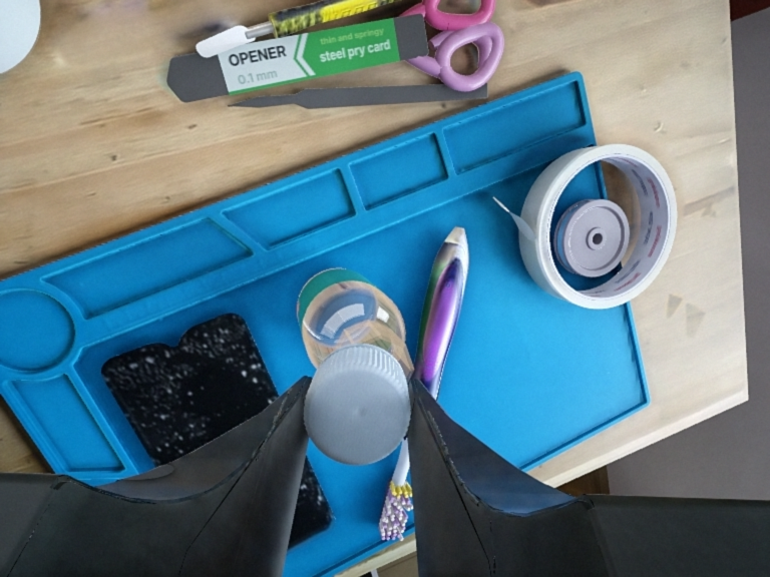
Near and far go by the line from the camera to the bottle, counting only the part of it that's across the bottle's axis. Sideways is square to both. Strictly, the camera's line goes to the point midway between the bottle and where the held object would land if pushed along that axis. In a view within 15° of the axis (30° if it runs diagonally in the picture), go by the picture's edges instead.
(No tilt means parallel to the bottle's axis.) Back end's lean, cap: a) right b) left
b
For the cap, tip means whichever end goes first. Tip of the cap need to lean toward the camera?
Yes
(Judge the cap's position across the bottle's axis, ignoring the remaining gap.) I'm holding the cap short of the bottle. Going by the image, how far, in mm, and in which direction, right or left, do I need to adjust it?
8.6 mm, right
